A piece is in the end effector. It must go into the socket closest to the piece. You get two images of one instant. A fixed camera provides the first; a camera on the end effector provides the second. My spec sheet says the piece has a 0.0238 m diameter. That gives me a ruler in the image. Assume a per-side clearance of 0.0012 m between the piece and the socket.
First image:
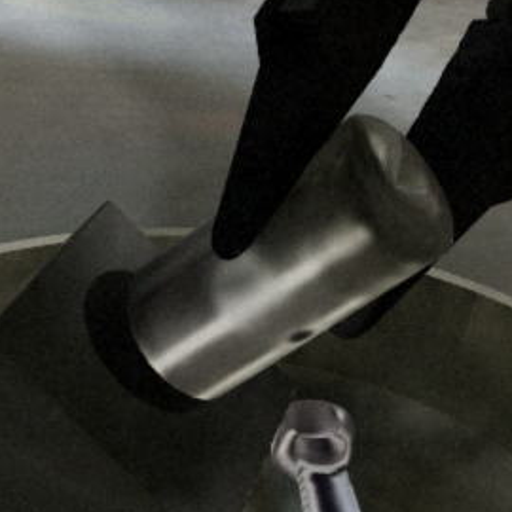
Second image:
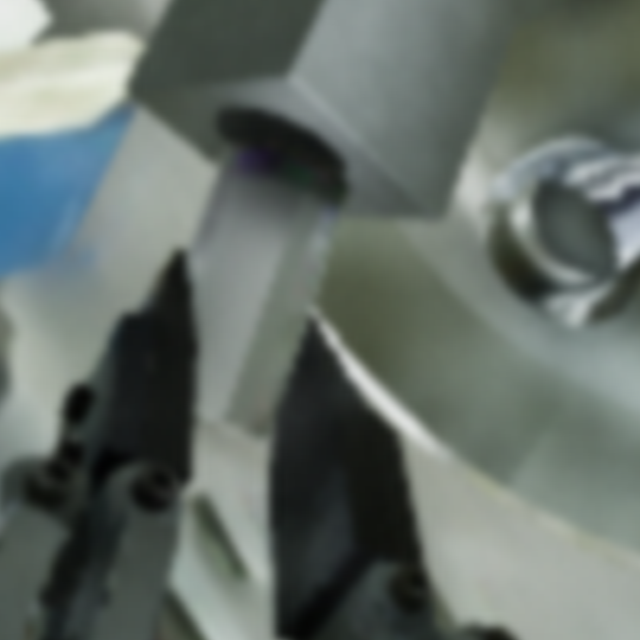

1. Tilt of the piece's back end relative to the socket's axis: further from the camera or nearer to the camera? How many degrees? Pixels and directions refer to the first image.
further, 1 degree
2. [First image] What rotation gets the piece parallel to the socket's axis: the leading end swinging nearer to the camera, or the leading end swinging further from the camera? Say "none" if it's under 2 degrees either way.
none
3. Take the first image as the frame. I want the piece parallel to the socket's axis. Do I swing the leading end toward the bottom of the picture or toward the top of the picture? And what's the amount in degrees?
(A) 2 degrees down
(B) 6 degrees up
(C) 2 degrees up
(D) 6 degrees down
D
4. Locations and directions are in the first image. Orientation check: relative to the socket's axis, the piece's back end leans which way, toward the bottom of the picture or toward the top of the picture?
down
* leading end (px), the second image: [290, 166]
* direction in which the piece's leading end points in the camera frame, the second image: [0.33, -0.87, 0.36]
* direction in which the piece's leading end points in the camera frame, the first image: [-0.73, 0.54, 0.41]
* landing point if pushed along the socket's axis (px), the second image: [296, 153]
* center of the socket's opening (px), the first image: [151, 339]
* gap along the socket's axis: 3 mm
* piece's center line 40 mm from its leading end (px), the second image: [212, 379]
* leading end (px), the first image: [178, 332]
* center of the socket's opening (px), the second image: [279, 146]
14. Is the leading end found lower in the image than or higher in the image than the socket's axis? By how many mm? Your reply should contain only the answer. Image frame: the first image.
lower, 2 mm
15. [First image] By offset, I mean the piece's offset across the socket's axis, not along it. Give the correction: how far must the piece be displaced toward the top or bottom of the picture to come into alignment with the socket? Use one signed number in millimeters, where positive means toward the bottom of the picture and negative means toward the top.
-2 mm
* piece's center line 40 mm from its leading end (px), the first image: [369, 203]
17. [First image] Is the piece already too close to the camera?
No
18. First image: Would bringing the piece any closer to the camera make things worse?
No
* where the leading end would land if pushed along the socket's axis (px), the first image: [167, 342]
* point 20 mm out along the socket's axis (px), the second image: [235, 242]
